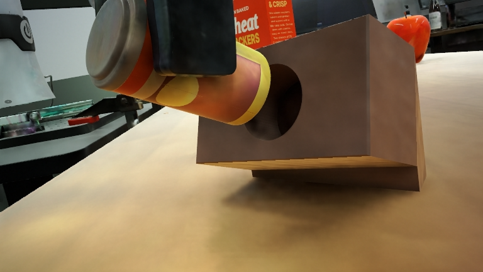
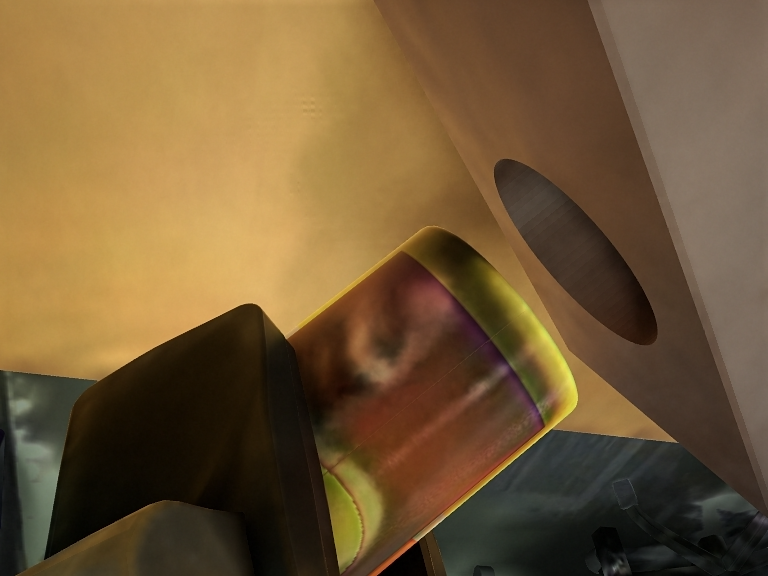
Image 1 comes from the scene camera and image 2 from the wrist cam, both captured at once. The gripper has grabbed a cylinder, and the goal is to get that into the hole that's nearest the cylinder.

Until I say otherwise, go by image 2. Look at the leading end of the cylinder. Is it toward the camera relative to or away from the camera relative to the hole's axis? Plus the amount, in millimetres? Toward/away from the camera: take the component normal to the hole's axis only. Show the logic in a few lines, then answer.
Image 2: leading end at [499, 314], hole at [569, 253]
Image 1: leading end at [243, 88], hole at [269, 102]
Let g be the gap along the axis, d the offset away from image 2's camera, and s the offset downward in image 2
s ≈ 0.4 mm
In image 2 it looks 10.4 mm out along the axis: 0.96 g + 0.27 d = 10.4
In image 1 it looks 10.1 mm out along the axis: 0.68 g - 0.66 d - 0.33 s = 10.1
Solving: g = 11.8 mm, d = -3.4 mm
Answer: Toward, 3.4 mm
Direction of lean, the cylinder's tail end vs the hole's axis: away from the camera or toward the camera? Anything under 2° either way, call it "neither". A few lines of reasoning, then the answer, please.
If it were straight, the cylinder would be seen about 82° from end-on
It's seen about 77° from end-on
Its tail end leans 82 - 77 = 5° toward the camera, so its leading end points away from the camera
Answer: Toward
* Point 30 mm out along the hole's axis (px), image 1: [207, 82]
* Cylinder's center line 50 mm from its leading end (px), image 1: [105, 37]
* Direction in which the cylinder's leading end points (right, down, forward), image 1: [0.73, 0.19, 0.65]
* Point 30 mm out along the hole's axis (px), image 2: [376, 408]
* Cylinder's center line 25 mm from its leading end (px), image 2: [329, 451]
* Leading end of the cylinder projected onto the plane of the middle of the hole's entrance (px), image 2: [578, 251]
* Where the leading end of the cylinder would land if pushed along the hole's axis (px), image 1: [266, 95]
